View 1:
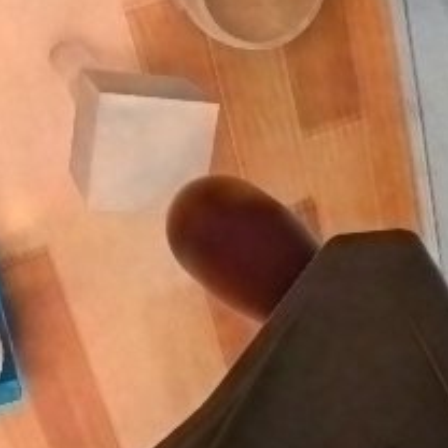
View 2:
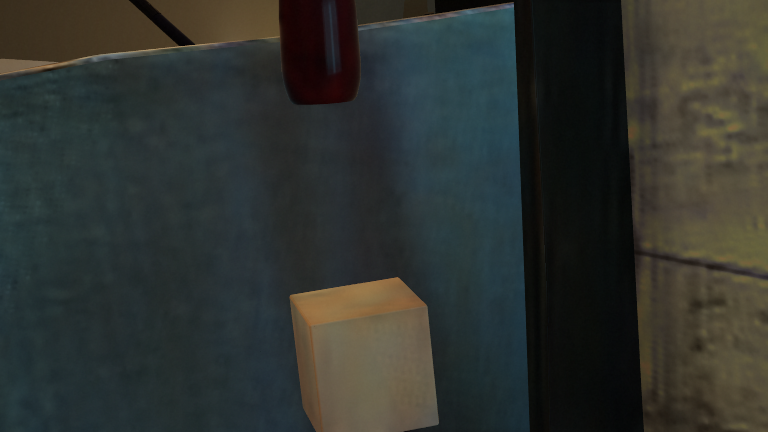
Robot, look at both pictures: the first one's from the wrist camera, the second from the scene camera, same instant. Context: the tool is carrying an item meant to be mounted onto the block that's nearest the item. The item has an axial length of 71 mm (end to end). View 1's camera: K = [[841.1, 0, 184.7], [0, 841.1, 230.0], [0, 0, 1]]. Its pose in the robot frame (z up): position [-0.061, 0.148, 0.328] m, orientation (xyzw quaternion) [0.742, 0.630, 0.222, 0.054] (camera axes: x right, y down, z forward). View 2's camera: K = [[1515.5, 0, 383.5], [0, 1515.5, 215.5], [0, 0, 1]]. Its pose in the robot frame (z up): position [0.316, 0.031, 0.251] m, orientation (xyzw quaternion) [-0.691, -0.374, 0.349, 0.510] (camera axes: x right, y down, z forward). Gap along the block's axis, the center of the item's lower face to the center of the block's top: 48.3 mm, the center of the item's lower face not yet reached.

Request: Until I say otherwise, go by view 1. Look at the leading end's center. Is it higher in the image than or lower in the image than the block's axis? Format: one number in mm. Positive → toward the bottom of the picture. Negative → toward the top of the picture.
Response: -3.2

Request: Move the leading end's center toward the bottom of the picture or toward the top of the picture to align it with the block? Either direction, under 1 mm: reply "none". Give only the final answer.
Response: Down

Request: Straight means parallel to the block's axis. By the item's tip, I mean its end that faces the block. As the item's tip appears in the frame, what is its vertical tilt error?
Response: Tip tilted down

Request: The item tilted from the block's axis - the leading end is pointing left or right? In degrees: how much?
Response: Left, 4°
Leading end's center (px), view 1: [206, 217]
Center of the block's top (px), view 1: [153, 156]
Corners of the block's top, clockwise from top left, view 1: [99, 91], [221, 103], [202, 216], [85, 210]
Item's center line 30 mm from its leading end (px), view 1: [277, 275]
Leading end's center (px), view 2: [323, 101]
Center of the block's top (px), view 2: [356, 299]
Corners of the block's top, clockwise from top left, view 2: [288, 294], [399, 275], [428, 305], [309, 325]
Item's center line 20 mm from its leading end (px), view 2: [317, 16]
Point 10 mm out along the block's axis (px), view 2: [351, 259]
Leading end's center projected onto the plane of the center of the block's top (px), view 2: [345, 297]
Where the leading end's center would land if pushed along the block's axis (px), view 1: [146, 143]

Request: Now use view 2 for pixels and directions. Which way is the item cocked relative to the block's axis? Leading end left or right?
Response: Left

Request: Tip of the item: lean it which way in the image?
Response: Right
